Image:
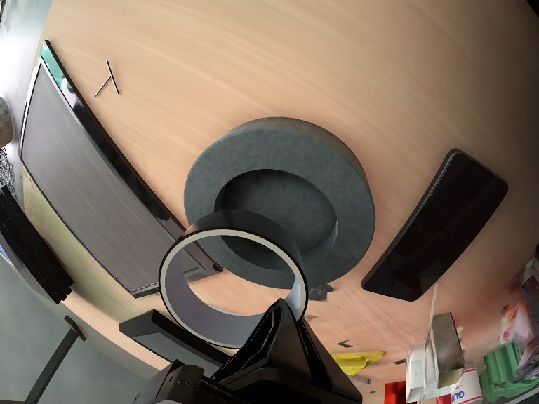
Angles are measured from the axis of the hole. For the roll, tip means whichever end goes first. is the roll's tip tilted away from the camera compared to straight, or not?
yes
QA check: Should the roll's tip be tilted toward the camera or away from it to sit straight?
The tip should be tilted 21.3° toward the camera.
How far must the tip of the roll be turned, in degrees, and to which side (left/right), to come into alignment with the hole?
5.0 degrees, right
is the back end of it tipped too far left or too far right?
right
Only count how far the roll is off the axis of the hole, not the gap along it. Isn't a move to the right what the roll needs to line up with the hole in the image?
Yes
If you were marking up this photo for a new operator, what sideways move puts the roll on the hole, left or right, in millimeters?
Right, 11.5 mm
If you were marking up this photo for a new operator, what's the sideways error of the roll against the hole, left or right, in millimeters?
Left, 11.5 mm
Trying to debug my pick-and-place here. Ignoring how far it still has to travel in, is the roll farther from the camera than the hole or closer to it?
Farther
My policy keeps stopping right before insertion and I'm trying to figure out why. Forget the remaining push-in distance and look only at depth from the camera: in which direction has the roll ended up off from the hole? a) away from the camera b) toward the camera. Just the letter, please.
a
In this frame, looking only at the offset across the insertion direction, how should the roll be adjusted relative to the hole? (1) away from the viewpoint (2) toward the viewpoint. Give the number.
2
